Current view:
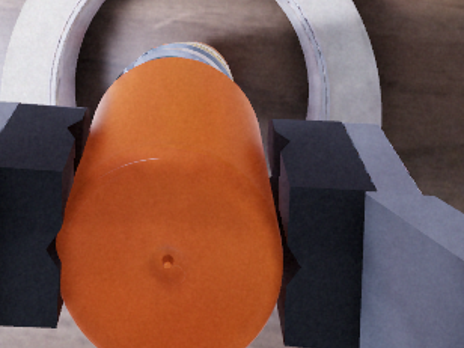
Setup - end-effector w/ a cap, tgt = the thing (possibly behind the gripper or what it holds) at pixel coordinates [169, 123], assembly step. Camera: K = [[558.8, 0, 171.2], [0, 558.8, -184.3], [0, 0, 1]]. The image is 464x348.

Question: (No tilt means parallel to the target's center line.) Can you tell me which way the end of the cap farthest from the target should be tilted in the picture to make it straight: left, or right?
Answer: Left
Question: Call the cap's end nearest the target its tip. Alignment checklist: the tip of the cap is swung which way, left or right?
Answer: left
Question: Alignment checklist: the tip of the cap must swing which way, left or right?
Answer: right
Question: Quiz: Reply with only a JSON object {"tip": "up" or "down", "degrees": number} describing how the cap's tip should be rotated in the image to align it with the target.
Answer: {"tip": "down", "degrees": 21.8}
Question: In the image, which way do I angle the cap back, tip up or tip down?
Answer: Tip down
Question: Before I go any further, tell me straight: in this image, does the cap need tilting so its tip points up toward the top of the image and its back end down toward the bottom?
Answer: No
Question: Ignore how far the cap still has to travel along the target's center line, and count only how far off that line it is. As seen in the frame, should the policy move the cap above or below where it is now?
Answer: Above
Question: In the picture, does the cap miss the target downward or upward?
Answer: It misses downward in the picture.
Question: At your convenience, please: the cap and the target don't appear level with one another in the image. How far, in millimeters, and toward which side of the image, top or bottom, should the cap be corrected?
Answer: Toward the top, 0.9 mm
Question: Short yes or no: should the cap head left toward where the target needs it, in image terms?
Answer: Yes
